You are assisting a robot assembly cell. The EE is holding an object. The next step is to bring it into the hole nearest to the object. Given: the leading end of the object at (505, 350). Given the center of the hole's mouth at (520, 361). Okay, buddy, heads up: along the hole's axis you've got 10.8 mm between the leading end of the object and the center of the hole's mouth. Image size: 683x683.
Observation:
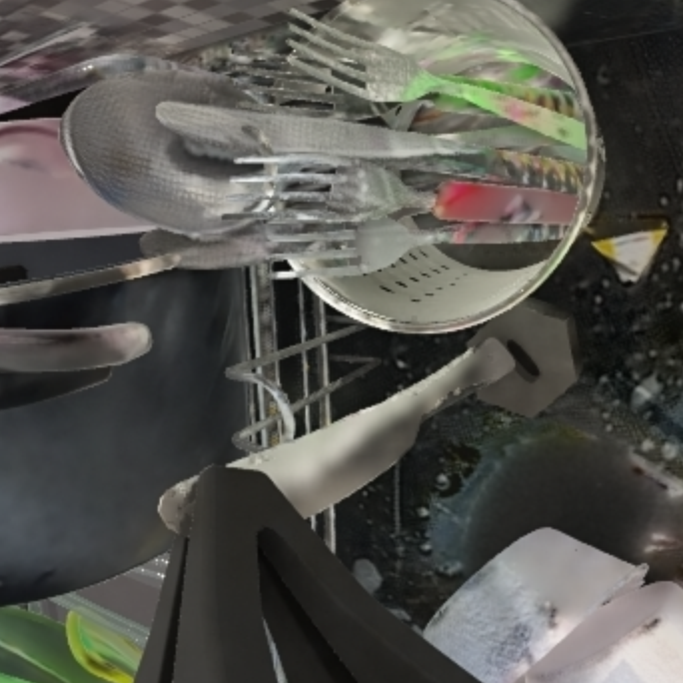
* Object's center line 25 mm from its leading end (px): (489, 361)
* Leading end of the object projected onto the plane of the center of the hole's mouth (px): (509, 345)
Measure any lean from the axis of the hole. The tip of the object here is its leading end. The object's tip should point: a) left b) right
a
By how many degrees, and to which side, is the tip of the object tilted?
3° to the right
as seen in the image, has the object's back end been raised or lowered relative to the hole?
it's been raised.
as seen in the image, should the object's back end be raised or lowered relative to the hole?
it should be lowered.
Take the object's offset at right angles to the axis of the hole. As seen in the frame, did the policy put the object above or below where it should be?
Above
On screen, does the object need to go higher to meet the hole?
No
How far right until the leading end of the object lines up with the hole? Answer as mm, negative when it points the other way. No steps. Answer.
+5.8
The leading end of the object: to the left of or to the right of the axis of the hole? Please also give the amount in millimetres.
Left, 5.8 mm
